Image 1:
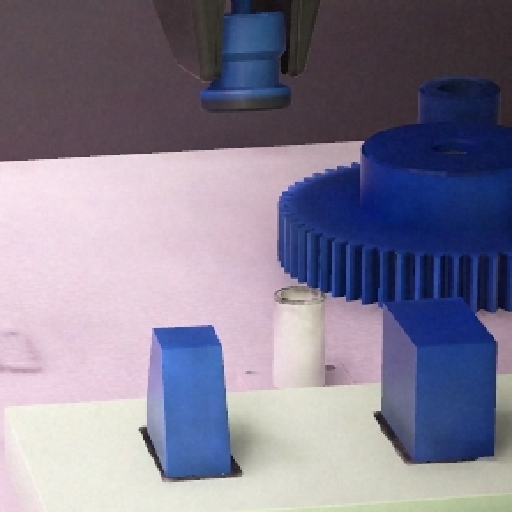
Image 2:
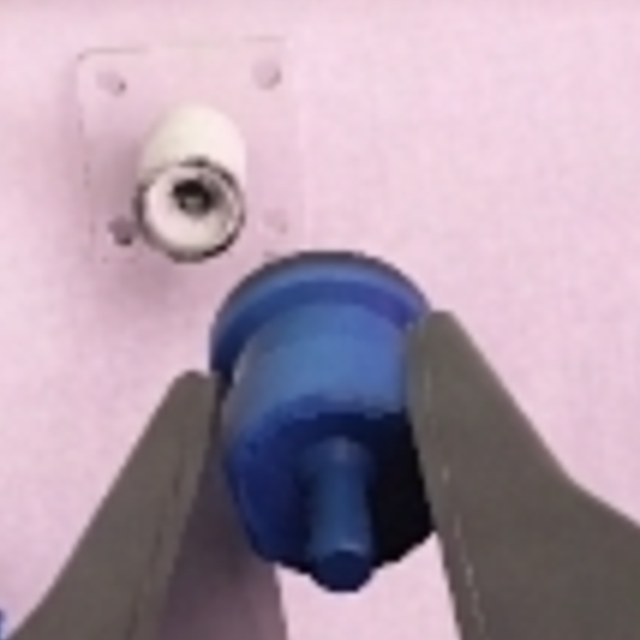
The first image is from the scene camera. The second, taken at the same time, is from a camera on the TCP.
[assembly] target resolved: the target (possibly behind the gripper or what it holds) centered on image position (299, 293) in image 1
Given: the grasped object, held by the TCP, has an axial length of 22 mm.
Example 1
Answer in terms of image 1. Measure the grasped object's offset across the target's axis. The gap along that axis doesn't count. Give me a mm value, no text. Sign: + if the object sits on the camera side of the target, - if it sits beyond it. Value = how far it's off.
2
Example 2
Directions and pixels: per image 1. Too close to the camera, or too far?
Too close.
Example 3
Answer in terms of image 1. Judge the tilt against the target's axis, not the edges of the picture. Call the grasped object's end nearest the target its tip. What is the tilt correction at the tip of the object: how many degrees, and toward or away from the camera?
13° away from the camera
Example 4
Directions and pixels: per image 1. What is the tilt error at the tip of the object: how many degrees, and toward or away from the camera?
13° toward the camera
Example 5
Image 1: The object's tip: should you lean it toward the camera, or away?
away
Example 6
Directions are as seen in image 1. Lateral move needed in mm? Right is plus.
9 mm
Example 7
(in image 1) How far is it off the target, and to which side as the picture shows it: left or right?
9 mm to the left
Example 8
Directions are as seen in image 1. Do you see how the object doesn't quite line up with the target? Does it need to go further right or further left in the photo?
It needs to go further right.
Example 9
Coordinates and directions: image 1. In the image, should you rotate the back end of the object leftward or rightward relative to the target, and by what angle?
Rightward, 3°
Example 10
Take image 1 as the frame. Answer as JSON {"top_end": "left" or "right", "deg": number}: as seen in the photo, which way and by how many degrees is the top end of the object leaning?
{"top_end": "left", "deg": 3}
